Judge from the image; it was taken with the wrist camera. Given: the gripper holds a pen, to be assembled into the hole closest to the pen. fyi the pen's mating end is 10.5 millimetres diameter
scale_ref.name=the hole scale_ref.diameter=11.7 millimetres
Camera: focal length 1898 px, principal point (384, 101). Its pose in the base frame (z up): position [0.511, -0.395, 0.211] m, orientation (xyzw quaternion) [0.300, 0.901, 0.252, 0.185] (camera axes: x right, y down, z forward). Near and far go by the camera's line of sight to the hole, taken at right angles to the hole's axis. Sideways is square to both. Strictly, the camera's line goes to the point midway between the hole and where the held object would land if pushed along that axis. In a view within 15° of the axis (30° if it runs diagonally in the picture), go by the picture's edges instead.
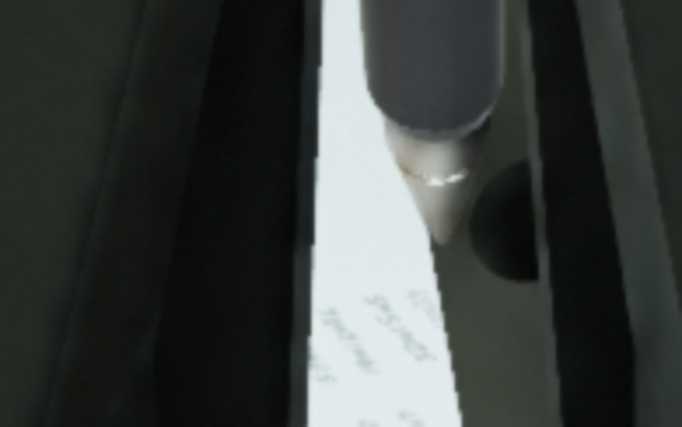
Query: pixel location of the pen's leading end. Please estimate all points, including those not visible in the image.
(441, 240)
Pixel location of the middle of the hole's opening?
(532, 218)
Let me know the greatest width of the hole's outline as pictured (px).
137 px
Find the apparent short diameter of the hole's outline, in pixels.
117 px
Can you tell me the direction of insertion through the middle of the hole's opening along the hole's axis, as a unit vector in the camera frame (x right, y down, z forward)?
[0.41, 0.45, 0.80]
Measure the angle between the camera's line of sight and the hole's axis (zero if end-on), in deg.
32°
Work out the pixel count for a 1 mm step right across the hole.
11.6
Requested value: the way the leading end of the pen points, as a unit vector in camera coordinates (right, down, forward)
[0.05, 0.56, 0.82]
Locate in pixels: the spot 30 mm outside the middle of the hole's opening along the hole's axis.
(392, 55)
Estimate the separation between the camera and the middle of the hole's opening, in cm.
16.4 cm
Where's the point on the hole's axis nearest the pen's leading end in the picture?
(526, 211)
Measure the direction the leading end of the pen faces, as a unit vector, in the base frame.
[0.62, 0.70, -0.35]
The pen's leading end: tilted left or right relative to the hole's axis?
Left
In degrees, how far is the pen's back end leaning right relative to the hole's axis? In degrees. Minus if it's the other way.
20
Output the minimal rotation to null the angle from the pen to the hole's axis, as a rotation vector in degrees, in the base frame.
[-2, 11, 19]
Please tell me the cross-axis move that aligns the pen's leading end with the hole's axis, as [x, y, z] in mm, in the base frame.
[-7.6, 2.0, -1.0]
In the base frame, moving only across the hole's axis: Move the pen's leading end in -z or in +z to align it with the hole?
-z
